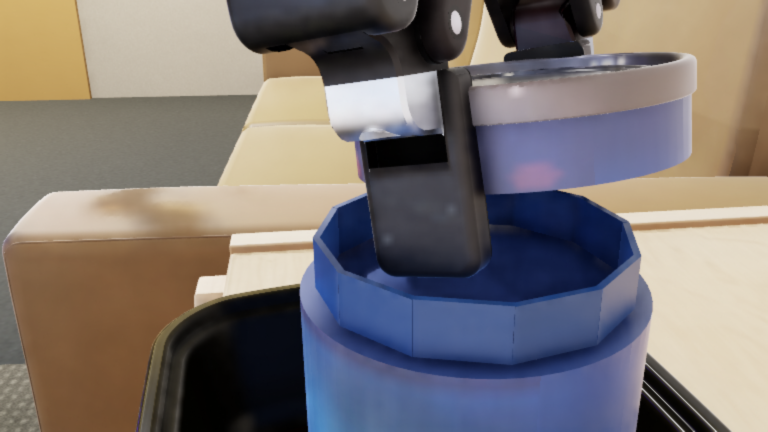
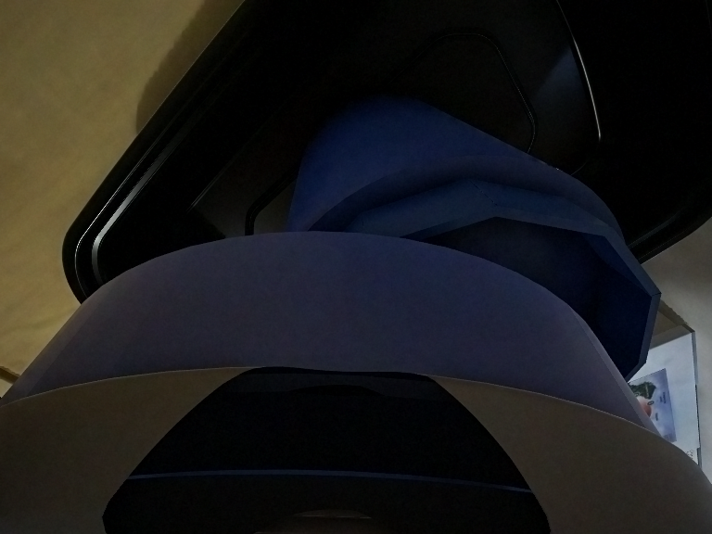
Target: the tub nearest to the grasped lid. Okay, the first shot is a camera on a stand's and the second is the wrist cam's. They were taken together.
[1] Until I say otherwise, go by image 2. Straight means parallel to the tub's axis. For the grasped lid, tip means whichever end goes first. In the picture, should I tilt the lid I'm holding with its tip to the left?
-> Yes

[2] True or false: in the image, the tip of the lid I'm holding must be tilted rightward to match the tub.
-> False

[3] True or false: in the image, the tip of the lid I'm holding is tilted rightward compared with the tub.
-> True

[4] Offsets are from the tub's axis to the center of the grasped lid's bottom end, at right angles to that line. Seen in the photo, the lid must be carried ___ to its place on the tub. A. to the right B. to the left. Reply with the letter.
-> A

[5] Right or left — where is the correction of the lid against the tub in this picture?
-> Right

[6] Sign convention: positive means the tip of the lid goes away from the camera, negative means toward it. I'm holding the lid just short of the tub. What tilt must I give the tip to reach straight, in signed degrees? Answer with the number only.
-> 7

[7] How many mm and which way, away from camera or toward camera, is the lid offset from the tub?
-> 6 mm toward the camera.

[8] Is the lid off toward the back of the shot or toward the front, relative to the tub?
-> Toward the front

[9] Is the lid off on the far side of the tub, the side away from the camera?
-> No
